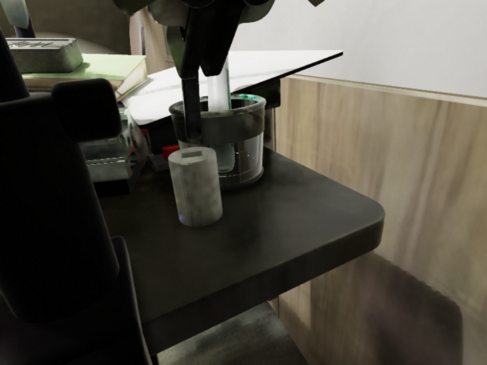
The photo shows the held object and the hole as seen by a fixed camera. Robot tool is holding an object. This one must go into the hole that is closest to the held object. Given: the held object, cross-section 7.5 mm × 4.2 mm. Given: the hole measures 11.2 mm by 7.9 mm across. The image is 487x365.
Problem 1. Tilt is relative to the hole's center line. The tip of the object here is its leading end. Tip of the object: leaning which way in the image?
Left
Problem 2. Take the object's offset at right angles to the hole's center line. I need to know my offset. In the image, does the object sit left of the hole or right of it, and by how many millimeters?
Right of it, 2.2 mm
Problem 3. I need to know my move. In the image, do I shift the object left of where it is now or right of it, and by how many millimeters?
Left of it, 2.2 mm
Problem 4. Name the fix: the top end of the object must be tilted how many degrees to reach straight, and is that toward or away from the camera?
13 degrees away from the camera
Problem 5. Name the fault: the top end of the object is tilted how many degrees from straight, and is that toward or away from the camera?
13 degrees toward the camera
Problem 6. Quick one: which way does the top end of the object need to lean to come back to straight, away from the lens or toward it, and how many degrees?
Away from the lens, 13°
